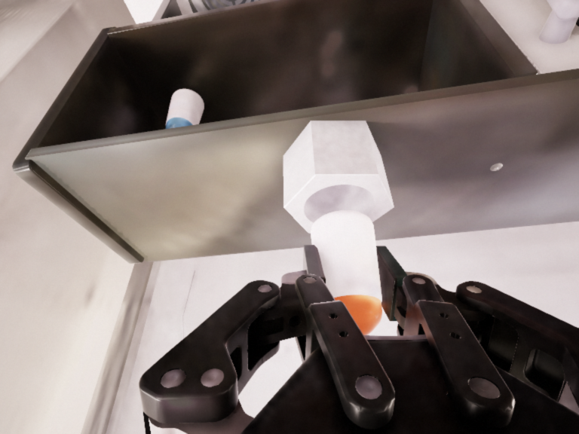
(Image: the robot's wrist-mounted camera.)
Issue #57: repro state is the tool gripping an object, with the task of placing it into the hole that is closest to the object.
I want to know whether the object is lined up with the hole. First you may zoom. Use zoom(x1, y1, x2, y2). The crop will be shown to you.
zoom(240, 120, 450, 330)
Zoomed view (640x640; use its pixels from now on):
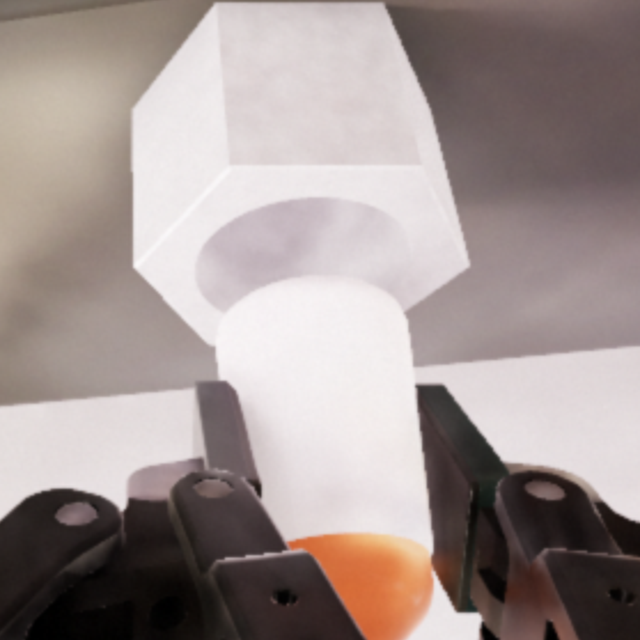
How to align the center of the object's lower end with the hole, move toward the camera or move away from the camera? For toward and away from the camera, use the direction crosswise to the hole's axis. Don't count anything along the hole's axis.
Toward
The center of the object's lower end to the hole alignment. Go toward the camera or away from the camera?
Toward
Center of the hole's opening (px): (302, 268)
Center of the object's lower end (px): (308, 322)
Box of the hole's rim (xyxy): [194, 197, 412, 327]
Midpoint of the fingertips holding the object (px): (314, 433)
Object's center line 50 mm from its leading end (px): (341, 592)
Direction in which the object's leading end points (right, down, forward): [-0.01, -0.83, 0.56]
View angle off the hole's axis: 54°
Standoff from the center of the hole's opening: 7.4 mm
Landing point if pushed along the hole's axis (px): (304, 289)
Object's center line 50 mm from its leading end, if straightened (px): (343, 590)
